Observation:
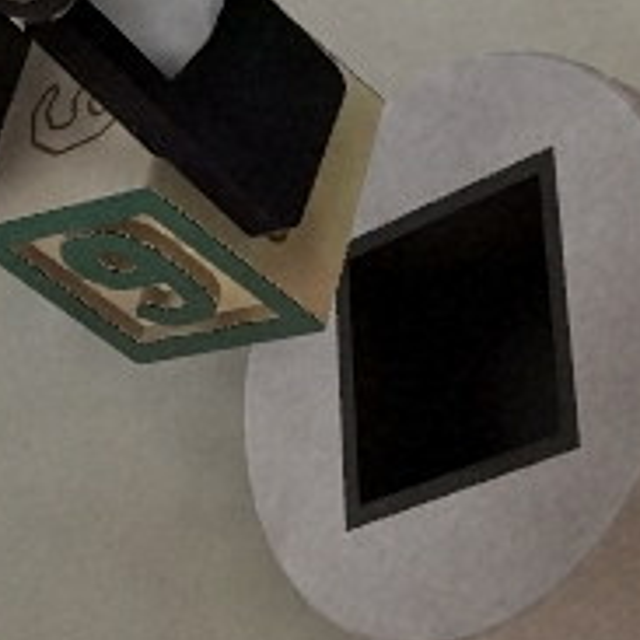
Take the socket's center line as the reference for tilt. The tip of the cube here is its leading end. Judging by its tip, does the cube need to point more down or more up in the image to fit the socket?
up

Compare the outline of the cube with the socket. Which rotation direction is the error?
Clockwise

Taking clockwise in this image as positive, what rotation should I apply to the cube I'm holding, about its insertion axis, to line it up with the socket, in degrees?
-8.1°

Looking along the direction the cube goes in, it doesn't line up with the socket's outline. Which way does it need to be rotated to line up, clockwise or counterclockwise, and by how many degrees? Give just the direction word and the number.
counterclockwise 8.1

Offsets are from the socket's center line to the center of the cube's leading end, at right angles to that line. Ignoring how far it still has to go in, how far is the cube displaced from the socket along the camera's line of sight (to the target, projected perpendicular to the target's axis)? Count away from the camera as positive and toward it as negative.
+1.0 mm

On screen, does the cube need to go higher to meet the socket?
No
